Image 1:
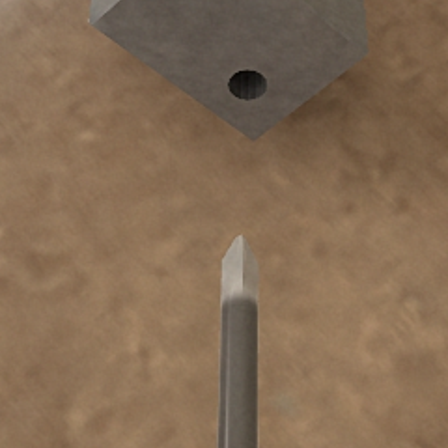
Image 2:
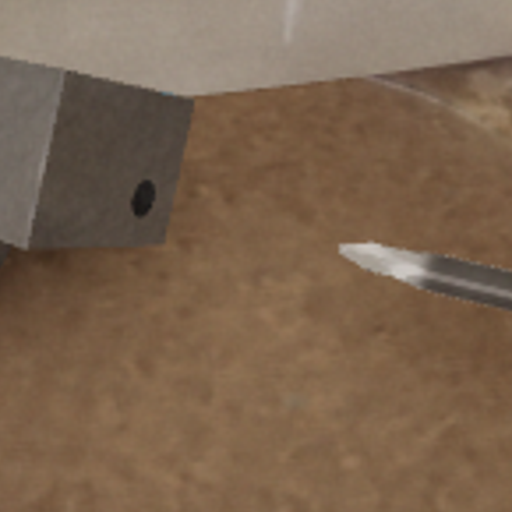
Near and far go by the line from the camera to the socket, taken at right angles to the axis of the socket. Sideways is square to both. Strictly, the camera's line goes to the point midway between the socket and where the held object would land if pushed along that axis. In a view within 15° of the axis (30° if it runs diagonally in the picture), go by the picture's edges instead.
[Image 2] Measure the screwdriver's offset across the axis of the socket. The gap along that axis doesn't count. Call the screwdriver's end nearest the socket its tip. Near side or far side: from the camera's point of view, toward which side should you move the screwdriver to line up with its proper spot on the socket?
Far side
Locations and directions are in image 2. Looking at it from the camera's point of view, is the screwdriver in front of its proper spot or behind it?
front
